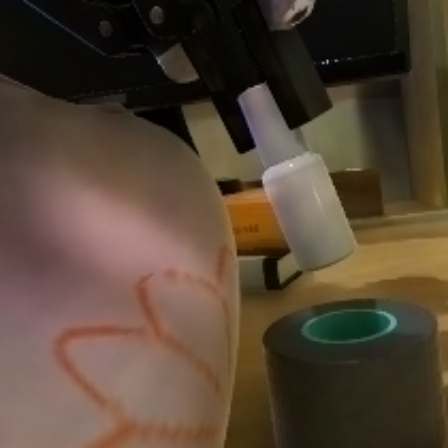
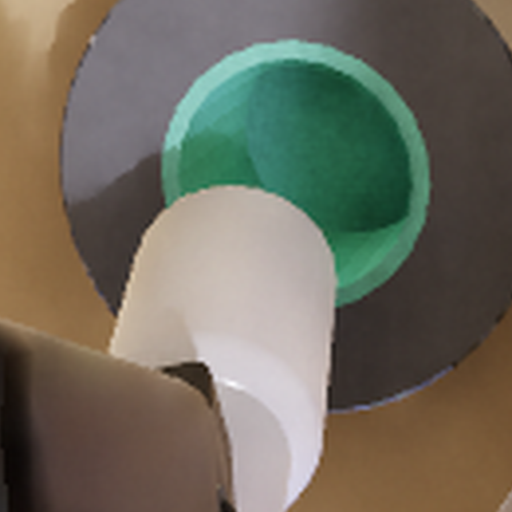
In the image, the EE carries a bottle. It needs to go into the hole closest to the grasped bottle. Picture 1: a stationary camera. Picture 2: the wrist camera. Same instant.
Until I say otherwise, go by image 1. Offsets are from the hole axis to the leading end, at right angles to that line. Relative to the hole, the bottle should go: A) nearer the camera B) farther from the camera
A
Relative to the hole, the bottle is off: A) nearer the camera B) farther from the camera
B
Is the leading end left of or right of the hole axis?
Left
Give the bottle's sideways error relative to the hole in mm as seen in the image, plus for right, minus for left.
-3.8 mm
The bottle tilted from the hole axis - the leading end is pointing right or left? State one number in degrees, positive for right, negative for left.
16
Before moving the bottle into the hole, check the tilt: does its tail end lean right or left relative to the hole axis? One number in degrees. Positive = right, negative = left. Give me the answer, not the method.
-16
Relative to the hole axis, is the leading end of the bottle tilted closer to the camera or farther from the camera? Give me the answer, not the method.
Farther
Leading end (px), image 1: x=329, y=260
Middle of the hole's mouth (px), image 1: x=348, y=324
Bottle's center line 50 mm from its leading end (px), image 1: x=267, y=109
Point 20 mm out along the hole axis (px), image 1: x=341, y=261
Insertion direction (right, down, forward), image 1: [0.11, 0.99, 0.09]
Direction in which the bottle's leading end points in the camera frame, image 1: [0.38, 0.92, 0.11]
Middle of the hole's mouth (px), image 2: x=293, y=179
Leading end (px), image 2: x=236, y=272
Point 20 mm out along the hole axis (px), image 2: x=246, y=222
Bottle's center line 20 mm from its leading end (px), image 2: x=217, y=374
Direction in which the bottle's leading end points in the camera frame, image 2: [0.10, -0.51, 0.85]
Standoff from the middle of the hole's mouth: 20.2 mm
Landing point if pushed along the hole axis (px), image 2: x=284, y=225
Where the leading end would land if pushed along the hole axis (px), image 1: x=336, y=322
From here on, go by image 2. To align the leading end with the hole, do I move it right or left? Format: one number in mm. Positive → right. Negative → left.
1.0
